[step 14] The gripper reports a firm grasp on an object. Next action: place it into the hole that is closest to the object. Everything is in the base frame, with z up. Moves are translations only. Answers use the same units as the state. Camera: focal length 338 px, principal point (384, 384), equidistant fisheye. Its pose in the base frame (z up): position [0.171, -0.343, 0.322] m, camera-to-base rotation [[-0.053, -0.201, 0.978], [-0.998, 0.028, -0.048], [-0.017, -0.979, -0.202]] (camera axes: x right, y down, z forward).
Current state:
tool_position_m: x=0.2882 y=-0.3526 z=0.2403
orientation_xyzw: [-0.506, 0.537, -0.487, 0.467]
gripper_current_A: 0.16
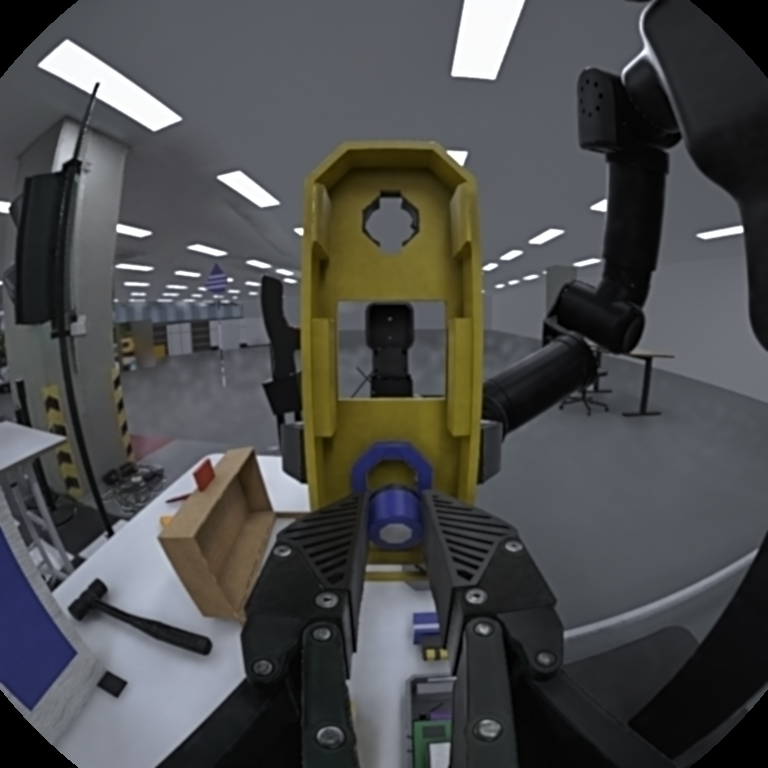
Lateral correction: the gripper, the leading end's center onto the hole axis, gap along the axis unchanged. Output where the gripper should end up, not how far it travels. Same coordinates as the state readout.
x=0.2886 y=-0.3518 z=0.2440
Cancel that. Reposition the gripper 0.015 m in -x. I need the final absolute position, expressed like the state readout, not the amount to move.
x=0.2732 y=-0.3526 z=0.2403
